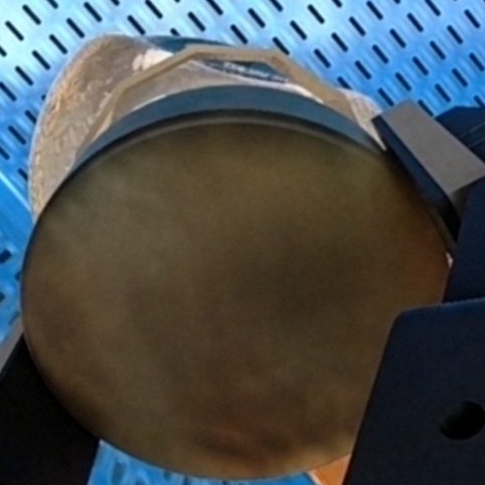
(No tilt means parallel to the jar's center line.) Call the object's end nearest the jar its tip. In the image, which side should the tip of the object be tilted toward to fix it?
Left

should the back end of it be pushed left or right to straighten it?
right

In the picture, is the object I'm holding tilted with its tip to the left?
No

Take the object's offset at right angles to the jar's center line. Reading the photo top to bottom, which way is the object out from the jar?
Toward the bottom

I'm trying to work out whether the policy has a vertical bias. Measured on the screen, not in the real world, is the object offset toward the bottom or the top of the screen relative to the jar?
Bottom

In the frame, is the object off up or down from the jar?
down

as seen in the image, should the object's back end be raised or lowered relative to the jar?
it should be raised.

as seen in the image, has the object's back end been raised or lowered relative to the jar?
it's been lowered.

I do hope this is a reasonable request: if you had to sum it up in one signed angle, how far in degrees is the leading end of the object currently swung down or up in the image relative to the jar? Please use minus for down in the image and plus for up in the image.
+15°
